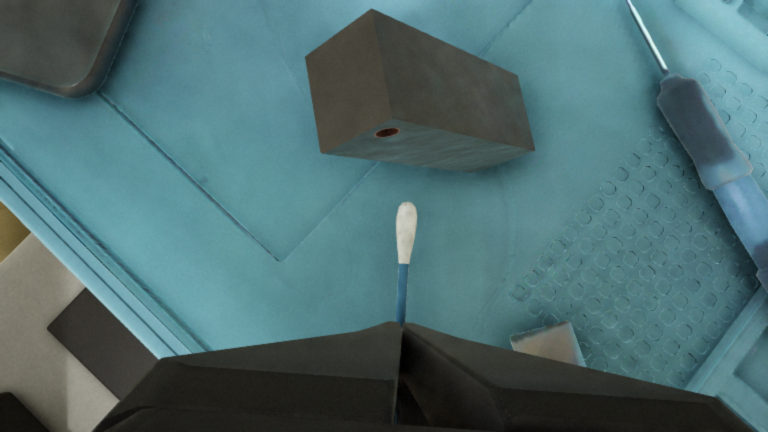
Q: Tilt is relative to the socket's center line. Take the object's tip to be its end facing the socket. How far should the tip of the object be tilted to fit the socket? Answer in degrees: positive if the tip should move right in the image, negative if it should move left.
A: -14°
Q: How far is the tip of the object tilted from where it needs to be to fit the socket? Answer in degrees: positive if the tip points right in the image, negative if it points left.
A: +14°
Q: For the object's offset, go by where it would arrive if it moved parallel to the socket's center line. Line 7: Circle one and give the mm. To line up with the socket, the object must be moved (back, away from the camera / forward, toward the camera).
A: Forward, toward the camera, 2.1 mm
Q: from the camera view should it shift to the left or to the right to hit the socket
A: to the left
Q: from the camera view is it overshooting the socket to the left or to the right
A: to the right
